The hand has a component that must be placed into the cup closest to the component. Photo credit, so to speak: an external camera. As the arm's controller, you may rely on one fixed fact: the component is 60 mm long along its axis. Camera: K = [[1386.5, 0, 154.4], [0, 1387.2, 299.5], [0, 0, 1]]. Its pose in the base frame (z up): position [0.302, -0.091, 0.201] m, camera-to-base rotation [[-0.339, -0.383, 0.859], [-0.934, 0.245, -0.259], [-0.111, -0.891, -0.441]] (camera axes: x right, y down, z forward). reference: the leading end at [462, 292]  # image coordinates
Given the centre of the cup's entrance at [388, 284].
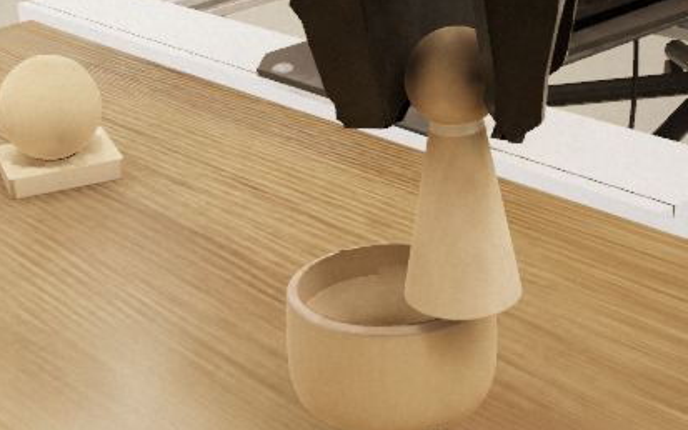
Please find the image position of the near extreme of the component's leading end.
[464, 321]

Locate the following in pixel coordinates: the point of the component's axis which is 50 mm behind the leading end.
[455, 74]

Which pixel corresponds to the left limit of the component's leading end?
[404, 294]

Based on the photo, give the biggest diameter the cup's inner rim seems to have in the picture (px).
185 px

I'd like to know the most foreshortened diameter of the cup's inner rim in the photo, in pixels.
81 px

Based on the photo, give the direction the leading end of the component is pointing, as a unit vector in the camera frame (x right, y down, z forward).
[0.13, 0.87, 0.47]

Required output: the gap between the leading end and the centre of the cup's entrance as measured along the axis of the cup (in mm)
5.2 mm

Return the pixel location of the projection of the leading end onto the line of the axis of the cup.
[387, 264]

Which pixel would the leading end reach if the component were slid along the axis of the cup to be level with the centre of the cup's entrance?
[462, 313]

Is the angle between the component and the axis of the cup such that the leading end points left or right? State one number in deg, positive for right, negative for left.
1.0

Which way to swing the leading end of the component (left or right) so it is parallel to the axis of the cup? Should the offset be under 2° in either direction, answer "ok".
ok

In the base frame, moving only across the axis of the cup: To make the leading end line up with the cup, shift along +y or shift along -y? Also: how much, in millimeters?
+y, 6.7 mm

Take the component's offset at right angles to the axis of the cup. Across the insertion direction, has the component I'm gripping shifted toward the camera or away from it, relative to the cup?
It has shifted toward the camera.

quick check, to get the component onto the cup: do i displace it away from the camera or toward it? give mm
away from the camera, 15.4 mm

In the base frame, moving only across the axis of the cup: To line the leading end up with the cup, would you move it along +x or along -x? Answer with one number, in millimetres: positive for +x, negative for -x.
21.3

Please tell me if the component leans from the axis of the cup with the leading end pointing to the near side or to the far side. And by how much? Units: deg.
far side, 2.2°

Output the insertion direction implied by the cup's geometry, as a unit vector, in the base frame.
[0.00, 0.00, -1.00]

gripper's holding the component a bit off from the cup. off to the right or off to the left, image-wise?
to the right

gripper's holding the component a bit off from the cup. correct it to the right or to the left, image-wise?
to the left

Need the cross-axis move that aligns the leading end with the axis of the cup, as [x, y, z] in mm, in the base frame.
[21.3, 6.7, 0.0]
